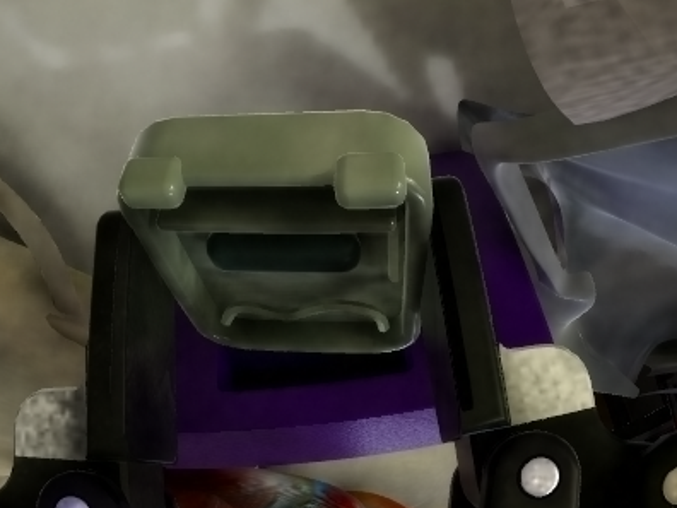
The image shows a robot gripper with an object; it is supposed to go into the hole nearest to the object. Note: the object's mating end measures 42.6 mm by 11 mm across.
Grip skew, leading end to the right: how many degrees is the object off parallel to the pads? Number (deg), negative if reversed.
2

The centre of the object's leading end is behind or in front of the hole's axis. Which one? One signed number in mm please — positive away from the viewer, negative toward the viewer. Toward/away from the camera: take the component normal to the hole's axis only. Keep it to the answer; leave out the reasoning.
-0.4

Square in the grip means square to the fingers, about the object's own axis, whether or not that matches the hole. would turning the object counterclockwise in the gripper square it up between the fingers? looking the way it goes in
yes

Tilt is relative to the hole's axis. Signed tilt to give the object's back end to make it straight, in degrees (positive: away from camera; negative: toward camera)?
+4°

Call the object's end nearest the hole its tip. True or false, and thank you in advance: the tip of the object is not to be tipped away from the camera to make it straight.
True

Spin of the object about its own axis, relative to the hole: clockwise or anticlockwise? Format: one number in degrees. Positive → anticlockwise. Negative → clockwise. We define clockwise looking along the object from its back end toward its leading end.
-9

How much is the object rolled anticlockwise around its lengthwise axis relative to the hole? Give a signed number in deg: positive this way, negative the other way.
-9

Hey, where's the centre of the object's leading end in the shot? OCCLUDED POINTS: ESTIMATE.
(313, 330)

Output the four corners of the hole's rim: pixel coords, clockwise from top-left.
(217, 345), (405, 322), (414, 370), (216, 392)

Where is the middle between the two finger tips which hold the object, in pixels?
(281, 218)

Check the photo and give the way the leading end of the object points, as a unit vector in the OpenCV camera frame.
[0.13, 0.71, 0.69]

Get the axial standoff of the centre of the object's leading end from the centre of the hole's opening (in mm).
14.3 mm

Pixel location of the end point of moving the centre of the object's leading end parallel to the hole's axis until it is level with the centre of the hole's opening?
(320, 359)

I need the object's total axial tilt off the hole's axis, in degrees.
4°
